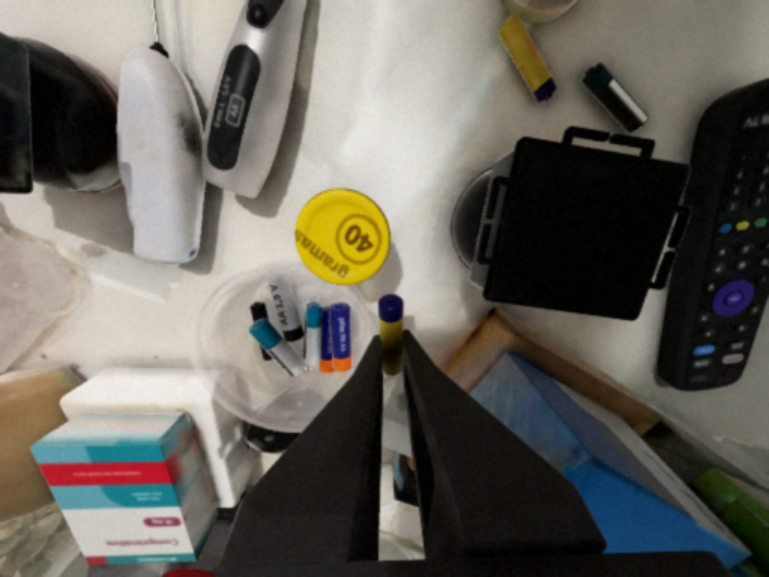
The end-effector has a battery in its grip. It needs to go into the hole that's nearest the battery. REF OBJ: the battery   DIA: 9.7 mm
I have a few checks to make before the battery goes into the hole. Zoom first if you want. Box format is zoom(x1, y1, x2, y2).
zoom(310, 280, 470, 440)
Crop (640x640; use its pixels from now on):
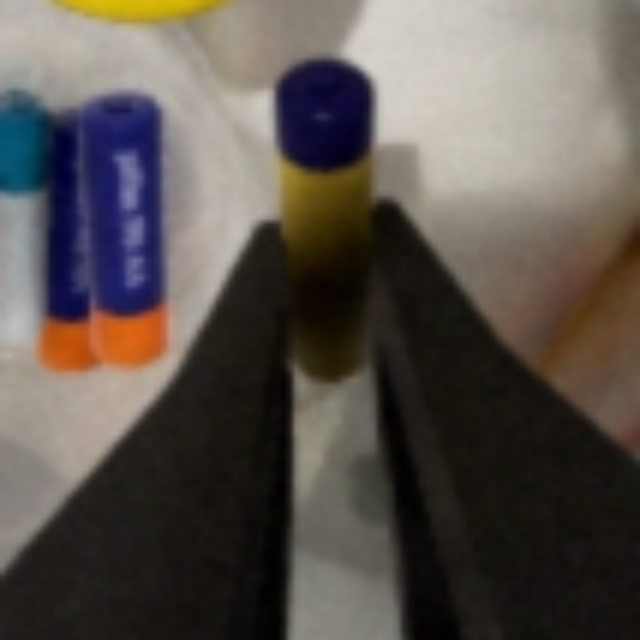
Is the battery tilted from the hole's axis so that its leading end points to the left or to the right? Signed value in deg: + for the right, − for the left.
0
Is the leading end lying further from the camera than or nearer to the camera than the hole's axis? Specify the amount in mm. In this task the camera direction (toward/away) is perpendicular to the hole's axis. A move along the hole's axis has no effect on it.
0 mm
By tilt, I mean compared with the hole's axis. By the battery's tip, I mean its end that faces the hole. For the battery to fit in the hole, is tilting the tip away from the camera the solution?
No
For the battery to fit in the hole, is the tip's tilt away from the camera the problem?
Yes
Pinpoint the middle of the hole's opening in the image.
[379, 487]
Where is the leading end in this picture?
[330, 350]
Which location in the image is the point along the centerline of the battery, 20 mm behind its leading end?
[327, 235]
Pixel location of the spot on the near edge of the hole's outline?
[380, 525]
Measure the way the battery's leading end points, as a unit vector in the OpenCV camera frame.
[0.04, 0.80, 0.60]
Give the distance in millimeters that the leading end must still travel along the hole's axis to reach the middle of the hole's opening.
28 mm
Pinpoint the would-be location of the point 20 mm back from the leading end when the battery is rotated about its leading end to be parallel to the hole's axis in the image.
[327, 227]
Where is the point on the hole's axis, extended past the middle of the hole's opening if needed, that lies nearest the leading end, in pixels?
[382, 347]
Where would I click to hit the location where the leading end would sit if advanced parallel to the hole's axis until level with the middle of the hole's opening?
[334, 489]
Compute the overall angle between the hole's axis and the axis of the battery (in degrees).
3
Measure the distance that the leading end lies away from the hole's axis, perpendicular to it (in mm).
6
